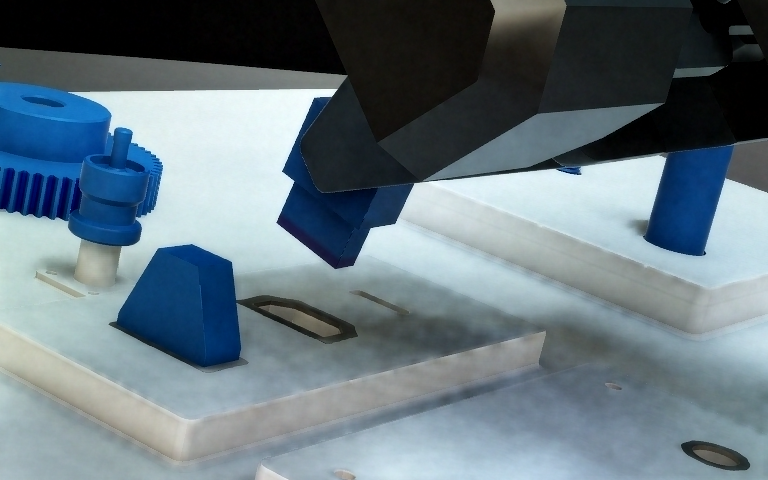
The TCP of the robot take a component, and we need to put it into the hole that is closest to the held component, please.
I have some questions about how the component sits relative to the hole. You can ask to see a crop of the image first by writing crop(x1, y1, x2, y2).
crop(220, 140, 440, 360)
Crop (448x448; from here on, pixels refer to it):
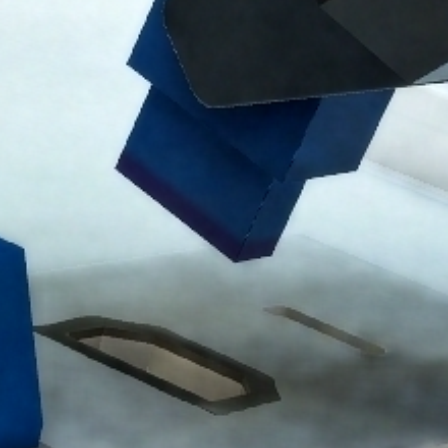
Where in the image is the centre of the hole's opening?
(168, 361)
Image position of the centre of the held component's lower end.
(199, 210)
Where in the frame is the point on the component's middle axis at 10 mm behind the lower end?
(239, 122)
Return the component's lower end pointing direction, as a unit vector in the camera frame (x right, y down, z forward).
[-0.39, 0.83, 0.39]
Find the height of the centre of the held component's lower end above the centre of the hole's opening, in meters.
0.0153 m
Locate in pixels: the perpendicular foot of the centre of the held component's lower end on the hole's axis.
(202, 211)
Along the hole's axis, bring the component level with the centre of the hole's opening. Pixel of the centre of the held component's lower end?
(165, 360)
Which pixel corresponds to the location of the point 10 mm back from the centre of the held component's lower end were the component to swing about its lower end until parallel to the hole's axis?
(221, 110)
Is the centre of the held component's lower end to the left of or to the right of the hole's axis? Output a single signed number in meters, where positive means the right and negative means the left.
-0.0003
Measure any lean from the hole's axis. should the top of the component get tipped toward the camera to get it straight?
no
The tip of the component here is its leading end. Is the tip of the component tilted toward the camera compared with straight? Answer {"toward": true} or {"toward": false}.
{"toward": false}
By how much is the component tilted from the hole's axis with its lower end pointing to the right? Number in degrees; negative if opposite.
-10.6
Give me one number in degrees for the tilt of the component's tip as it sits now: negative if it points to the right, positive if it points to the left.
+10.6°
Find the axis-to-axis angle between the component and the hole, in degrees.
14.1 deg
